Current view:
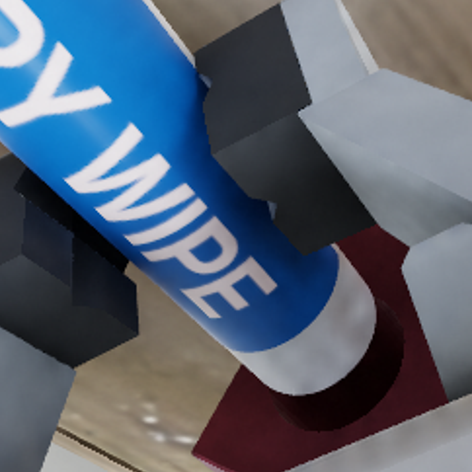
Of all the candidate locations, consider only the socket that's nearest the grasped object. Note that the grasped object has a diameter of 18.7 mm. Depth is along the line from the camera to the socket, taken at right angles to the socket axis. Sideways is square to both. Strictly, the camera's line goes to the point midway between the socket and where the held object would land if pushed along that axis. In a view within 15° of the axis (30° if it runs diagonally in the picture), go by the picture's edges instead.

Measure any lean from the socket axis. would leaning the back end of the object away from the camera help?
yes
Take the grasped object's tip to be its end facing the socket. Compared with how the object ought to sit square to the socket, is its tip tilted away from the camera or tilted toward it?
Away from the camera
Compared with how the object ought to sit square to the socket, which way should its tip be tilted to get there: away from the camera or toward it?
Toward it
